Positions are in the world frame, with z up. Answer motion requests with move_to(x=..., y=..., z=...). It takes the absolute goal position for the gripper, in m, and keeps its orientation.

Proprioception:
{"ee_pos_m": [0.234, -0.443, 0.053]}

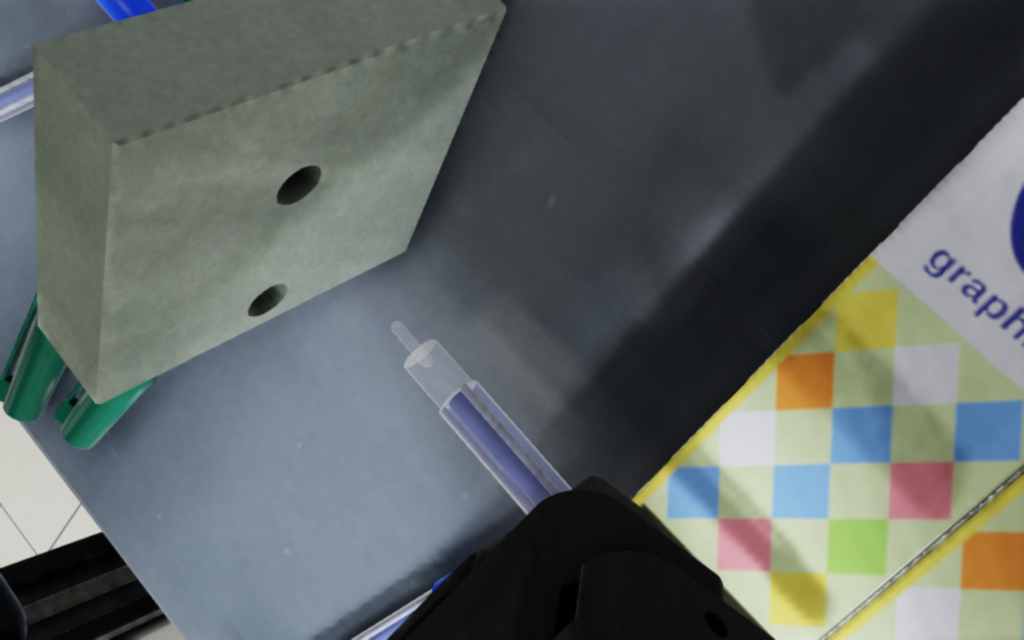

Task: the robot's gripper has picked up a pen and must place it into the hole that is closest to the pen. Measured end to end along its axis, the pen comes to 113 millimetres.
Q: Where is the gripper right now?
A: [0.234, -0.443, 0.053]
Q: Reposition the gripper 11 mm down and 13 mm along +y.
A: move_to(x=0.234, y=-0.430, z=0.042)
